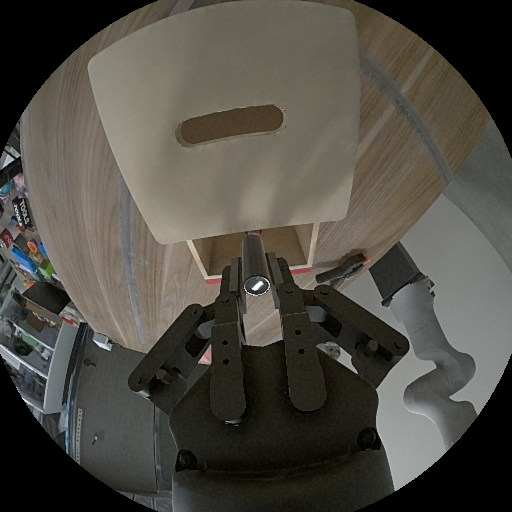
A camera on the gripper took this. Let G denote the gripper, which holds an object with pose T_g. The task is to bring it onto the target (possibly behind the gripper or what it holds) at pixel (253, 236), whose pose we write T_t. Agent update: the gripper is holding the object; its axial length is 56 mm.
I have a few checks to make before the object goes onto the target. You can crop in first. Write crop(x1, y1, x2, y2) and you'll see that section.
crop(200, 200, 300, 300)
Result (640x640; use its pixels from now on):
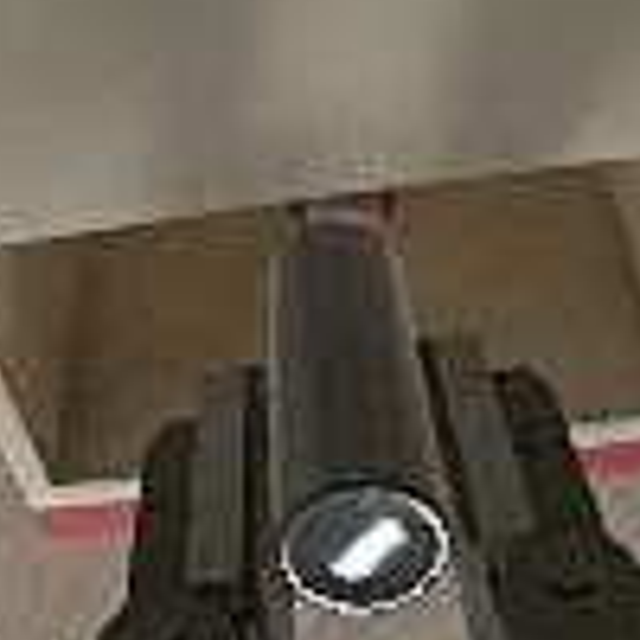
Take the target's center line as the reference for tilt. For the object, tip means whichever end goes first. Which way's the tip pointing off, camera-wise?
Away from the camera.
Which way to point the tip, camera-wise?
Toward the camera.
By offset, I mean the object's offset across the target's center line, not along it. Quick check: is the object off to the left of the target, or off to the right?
It's off to the left.
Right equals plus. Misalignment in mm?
-2.0 mm
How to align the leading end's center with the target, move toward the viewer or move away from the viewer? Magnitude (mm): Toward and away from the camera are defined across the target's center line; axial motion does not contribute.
2.3 mm away
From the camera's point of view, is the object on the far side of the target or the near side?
The near side
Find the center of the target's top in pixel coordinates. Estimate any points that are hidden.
(345, 231)
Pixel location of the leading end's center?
(334, 278)
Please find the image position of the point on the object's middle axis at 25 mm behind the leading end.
(345, 379)
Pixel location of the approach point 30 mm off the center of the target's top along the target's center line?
(358, 381)
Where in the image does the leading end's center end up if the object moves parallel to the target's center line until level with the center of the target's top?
(330, 220)
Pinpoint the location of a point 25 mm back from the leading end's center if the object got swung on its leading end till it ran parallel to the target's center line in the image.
(345, 415)
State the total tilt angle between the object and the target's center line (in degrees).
13.5
